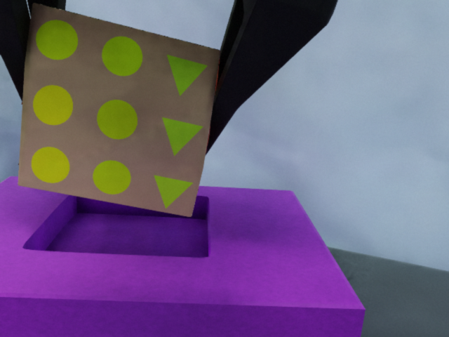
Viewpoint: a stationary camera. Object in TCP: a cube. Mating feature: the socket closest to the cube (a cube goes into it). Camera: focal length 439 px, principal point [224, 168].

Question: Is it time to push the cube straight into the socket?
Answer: No. Swing the cube's rear end 10° left, pivoting on its leading end. Turn it 4° clockwise, as seen from its rear end. Shift the cube 5.8 mm right and 3.2 mm to the near side. Then guide it straight in.

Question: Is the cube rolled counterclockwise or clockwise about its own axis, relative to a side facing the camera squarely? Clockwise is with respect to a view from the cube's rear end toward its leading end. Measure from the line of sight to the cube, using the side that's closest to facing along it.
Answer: clockwise

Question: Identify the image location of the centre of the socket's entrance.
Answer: [131, 217]

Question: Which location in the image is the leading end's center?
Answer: [116, 177]

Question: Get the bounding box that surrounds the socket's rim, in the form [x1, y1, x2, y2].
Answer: [18, 188, 211, 258]

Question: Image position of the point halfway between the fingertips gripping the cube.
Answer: [122, 135]

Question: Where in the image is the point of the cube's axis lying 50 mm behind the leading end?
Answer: [141, 48]

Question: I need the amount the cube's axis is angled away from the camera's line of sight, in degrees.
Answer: 72°

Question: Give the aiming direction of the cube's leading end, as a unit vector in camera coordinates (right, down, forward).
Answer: [-0.24, 0.94, 0.24]

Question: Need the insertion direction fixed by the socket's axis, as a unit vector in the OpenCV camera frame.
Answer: [-0.07, 0.96, 0.27]

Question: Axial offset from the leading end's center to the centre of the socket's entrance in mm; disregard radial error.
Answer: 15.7 mm

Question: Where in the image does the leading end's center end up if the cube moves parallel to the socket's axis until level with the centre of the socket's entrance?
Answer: [116, 215]
